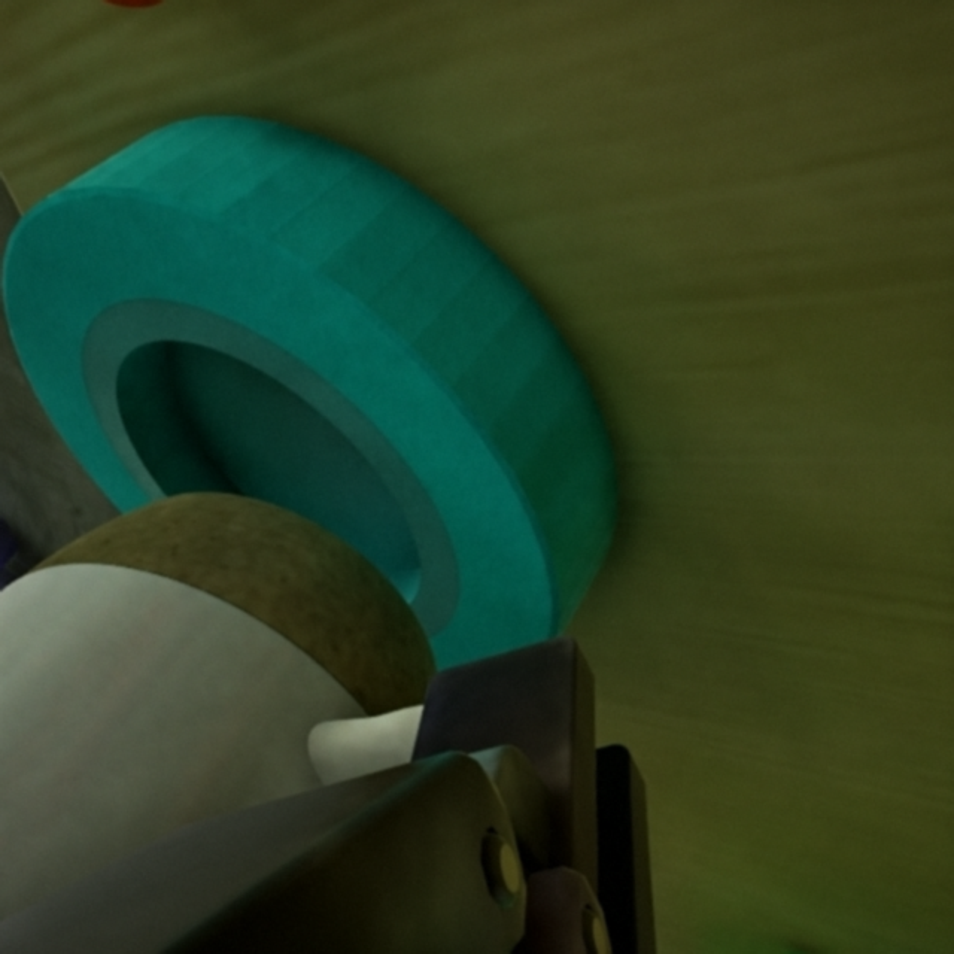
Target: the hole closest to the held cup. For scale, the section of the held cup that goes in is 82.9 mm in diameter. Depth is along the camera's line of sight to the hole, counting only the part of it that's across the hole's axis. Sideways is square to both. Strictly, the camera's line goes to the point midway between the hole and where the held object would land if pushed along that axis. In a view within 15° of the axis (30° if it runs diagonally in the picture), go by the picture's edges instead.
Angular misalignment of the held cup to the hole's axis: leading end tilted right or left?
Left

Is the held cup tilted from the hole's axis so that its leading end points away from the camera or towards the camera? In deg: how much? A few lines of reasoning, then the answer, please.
If it were straight, the held cup would be seen about 70° from end-on
It's seen about 53° from end-on
Its tail end leans 70 - 53 = 17° towards the camera, so its leading end points away from the camera
Answer: Away, 17 degrees

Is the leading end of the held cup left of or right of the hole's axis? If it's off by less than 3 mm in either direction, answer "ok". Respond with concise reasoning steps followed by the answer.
Leading end at (272, 638), hole at (263, 493)
Gap along the axis ≈ 27.6 mm
Pushed straight in, it lands at (347, 545)
Its miss has a component of 97.1 px right
Scale that way ≈ 4.41 px/mm
Offset = 97.1 / 4.41 = 22.0 mm
Answer: Right
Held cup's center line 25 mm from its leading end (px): (207, 728)
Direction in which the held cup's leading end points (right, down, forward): [0.30, -0.53, 0.79]
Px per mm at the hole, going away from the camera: 2.0
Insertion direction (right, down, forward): [0.48, -0.65, 0.58]
